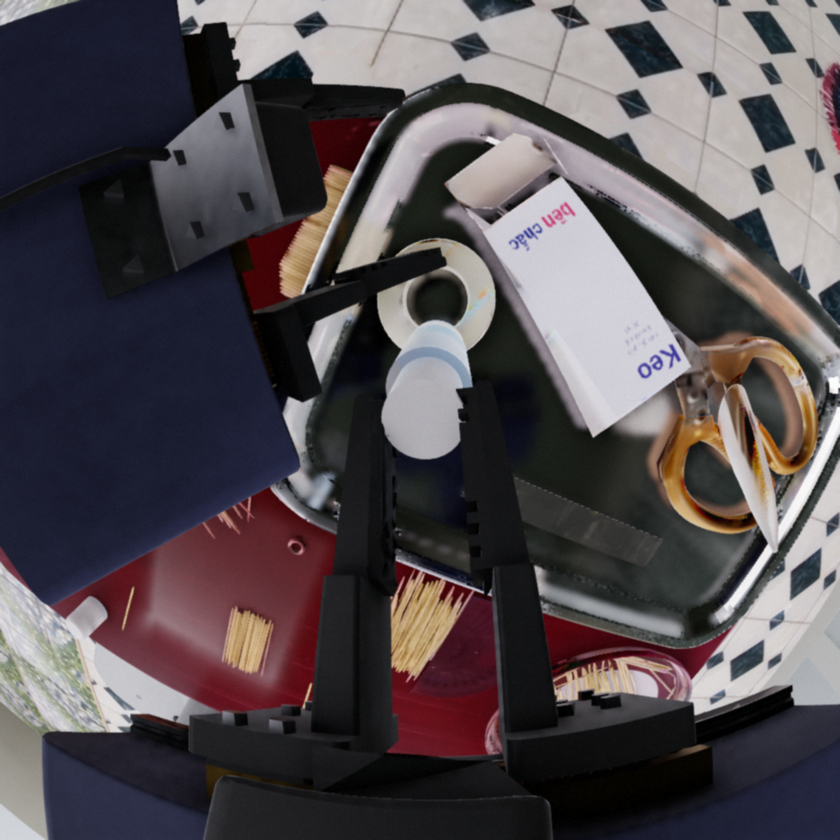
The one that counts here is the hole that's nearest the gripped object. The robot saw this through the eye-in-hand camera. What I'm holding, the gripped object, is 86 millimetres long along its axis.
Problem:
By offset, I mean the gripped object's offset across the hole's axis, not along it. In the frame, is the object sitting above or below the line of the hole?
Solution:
Below
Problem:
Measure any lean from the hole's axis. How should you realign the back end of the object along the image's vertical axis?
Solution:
Tilt it up
